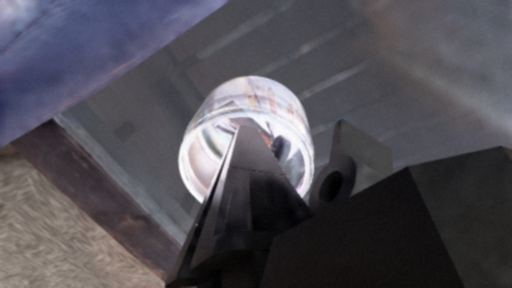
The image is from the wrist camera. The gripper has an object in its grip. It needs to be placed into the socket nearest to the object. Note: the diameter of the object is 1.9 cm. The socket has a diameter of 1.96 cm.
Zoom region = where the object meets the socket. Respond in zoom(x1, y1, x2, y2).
zoom(180, 20, 410, 250)
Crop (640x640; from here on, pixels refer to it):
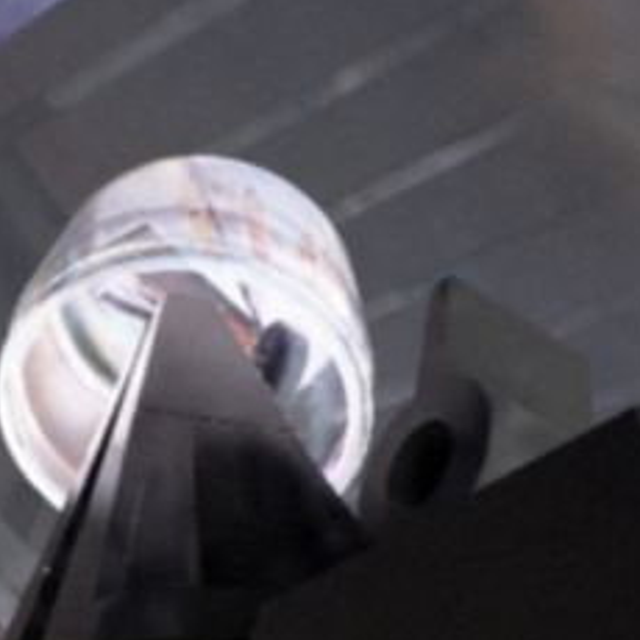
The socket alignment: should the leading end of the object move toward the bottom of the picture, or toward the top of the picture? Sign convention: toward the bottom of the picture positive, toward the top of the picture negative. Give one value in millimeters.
3.3
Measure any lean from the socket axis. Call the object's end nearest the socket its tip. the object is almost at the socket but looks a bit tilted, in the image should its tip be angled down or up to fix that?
its tip should be angled down.
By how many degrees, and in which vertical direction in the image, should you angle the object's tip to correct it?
6° down
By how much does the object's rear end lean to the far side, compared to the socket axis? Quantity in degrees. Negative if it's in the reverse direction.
-5
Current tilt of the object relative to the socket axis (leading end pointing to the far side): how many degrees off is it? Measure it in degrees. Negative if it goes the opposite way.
5
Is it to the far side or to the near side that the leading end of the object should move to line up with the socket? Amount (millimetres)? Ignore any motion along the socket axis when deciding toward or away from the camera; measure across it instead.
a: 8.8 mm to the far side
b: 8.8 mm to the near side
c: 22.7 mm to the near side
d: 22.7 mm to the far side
b
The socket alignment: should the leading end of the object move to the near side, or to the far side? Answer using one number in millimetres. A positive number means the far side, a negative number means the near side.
-8.8
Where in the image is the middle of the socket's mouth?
(417, 464)
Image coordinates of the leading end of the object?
(284, 372)
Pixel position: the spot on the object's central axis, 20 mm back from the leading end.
(194, 334)
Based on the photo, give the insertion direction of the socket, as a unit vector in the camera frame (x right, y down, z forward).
[0.86, 0.47, 0.21]
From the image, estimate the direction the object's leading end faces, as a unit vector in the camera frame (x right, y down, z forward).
[0.88, 0.37, 0.29]
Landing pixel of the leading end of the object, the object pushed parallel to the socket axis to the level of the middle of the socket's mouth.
(406, 439)
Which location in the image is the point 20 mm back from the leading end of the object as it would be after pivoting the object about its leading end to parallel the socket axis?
(197, 324)
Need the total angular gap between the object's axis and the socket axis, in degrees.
7°
